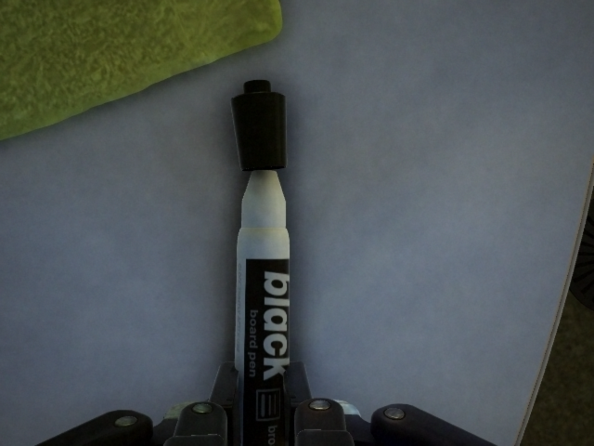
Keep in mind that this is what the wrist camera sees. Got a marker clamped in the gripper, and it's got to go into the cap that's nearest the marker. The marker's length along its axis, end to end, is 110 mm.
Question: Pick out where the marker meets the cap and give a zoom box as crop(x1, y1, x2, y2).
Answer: crop(180, 130, 390, 340)
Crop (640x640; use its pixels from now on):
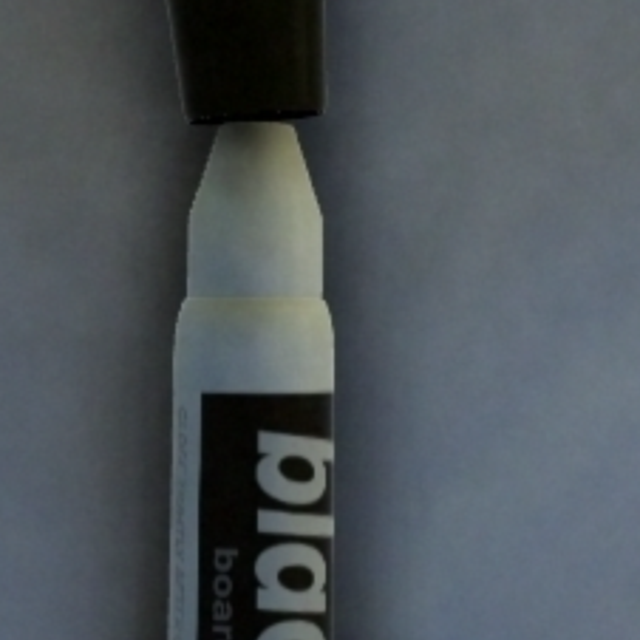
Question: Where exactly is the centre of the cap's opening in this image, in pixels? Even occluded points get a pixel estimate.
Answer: (255, 115)
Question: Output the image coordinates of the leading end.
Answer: (256, 126)
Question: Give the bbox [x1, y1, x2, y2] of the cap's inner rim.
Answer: [187, 107, 323, 123]
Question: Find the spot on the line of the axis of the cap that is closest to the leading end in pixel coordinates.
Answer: (256, 125)
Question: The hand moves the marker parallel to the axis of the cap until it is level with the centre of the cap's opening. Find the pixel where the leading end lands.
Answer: (255, 117)
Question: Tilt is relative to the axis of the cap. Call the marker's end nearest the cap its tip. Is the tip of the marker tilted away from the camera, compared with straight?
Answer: Yes
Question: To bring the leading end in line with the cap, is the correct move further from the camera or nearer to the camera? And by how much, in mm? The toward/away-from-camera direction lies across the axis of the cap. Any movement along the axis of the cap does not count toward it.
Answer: Unclear from this view: somewhere between 10.0 mm nearer and 5.0 mm further. I'd look again from closer, or from another side.
